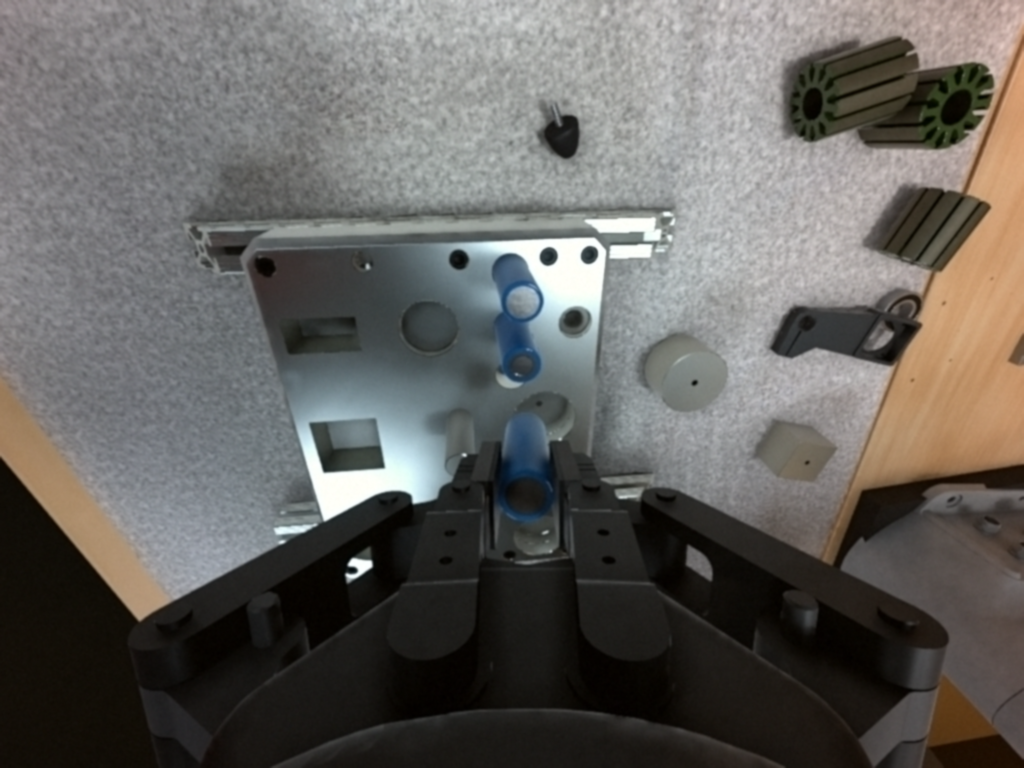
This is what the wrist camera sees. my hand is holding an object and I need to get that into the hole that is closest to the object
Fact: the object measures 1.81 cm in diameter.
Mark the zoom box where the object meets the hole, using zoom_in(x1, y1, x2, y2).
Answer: zoom_in(400, 330, 680, 610)
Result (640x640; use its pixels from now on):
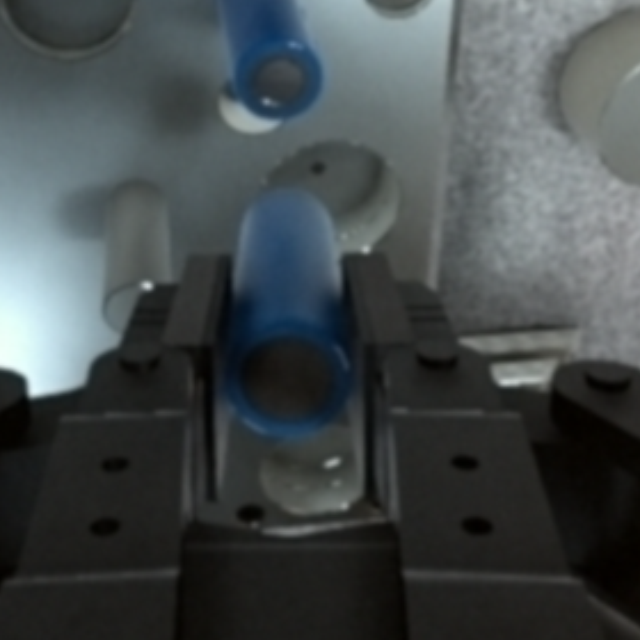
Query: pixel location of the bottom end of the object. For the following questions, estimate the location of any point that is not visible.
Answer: (287, 230)
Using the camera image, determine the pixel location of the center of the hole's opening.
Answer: (255, 101)
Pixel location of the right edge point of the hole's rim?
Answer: (291, 93)
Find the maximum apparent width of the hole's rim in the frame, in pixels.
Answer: 73 px
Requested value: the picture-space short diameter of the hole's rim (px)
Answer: 64 px
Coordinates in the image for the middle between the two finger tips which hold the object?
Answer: (287, 327)
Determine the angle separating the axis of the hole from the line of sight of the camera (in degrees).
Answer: 28 degrees
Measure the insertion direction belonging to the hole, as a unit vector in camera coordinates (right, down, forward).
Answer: [-0.11, -0.48, 0.87]
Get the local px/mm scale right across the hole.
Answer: 4.0
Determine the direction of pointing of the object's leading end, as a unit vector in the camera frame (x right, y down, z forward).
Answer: [0.03, -0.22, 0.97]
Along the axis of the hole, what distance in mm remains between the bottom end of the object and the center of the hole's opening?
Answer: 57.9 mm
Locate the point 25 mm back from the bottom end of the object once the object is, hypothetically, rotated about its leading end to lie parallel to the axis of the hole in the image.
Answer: (306, 310)
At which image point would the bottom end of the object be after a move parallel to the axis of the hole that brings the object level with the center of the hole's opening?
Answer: (255, 98)
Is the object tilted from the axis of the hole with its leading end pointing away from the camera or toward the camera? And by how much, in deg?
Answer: Away, 17 degrees
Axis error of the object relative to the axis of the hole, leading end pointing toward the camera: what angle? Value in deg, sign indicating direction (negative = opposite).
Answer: -17
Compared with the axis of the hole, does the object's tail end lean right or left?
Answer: Left
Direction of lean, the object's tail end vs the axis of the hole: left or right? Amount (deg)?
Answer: Left, 4 degrees
